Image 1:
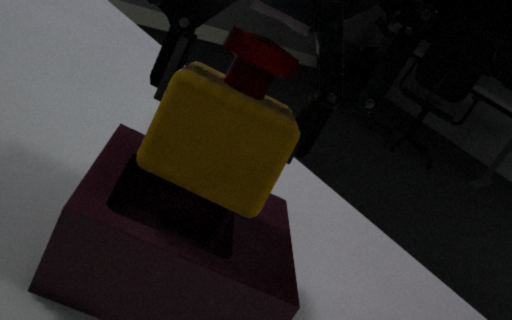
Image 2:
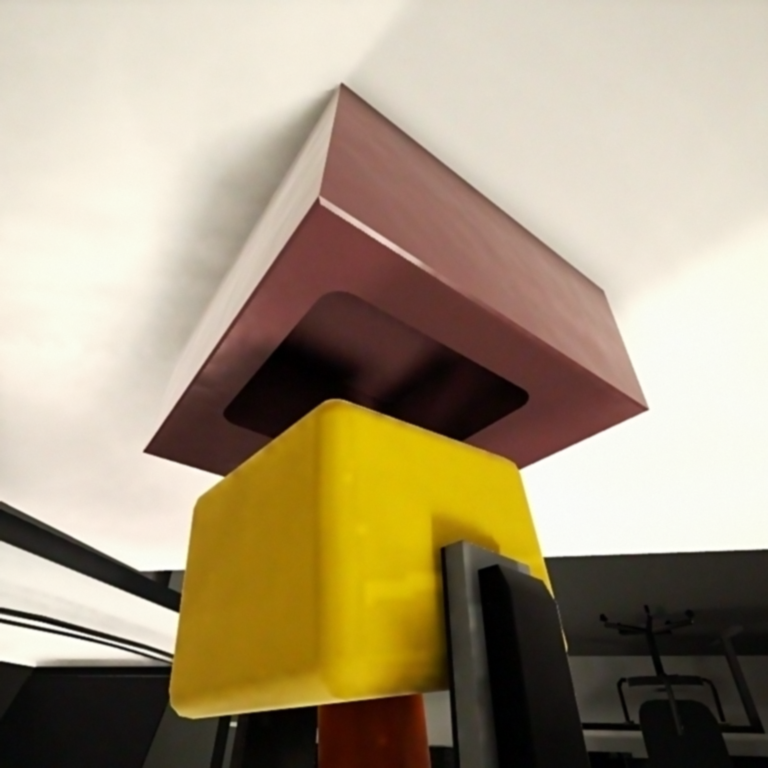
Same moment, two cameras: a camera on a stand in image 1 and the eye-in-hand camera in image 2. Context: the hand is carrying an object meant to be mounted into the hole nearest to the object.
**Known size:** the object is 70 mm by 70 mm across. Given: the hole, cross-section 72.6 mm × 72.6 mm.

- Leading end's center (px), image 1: [200, 176]
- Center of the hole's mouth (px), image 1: [178, 202]
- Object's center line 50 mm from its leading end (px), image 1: [239, 98]
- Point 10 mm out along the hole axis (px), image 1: [185, 188]
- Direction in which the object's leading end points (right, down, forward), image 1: [-0.45, 0.86, 0.23]
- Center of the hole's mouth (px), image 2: [370, 408]
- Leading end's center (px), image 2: [356, 474]
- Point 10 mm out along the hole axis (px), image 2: [368, 435]
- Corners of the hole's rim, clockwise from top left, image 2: [332, 282], [538, 397], [392, 481], [216, 418]
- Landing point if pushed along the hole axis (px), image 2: [360, 413]
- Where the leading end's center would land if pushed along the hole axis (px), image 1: [185, 205]
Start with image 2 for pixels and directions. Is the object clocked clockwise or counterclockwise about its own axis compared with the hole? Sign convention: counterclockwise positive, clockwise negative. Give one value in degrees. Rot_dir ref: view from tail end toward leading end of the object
-4.6
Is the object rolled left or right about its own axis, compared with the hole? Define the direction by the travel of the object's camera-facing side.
Right
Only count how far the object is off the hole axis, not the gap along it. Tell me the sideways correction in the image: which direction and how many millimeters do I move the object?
Right, 3.1 mm
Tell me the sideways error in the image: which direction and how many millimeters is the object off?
Left, 3.1 mm
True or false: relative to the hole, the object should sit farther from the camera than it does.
False
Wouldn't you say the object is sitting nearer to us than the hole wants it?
No
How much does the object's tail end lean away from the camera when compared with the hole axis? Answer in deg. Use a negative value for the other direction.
3.7
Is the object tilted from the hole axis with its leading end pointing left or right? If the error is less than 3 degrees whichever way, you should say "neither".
Left
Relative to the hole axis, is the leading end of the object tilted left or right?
Left
